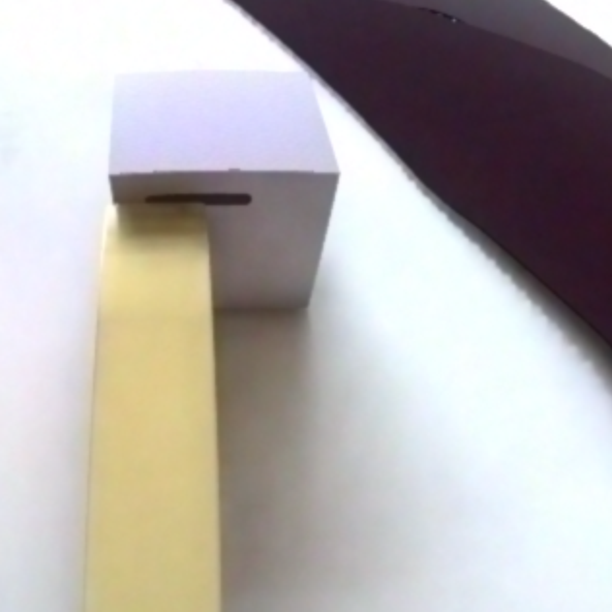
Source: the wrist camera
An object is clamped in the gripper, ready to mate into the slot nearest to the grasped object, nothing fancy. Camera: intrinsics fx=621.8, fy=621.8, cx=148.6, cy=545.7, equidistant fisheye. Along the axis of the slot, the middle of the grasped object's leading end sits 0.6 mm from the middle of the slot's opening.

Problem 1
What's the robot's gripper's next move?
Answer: Shift the object 11.1 mm right and 1.6 mm closer to the camera. Then slide it straight in.
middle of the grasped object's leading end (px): (155, 207)
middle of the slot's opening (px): (198, 199)
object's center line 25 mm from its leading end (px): (154, 277)
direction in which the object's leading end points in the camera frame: [0.01, -0.96, 0.27]
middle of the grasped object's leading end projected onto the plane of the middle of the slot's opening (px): (155, 205)
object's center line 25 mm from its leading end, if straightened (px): (156, 277)
